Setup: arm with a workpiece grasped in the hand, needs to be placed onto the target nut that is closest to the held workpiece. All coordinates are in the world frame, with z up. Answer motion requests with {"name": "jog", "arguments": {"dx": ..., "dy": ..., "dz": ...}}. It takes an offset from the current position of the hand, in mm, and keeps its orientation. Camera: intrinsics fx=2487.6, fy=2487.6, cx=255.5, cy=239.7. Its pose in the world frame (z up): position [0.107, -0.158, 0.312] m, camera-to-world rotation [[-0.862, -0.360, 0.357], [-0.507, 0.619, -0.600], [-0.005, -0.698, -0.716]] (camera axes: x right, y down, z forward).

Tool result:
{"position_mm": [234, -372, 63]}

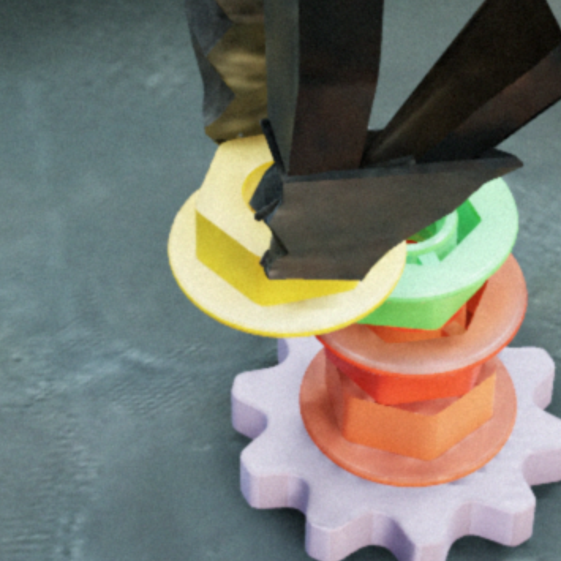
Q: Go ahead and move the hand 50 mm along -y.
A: {"name": "jog", "arguments": {"dx": 0, "dy": -50, "dz": 0}}
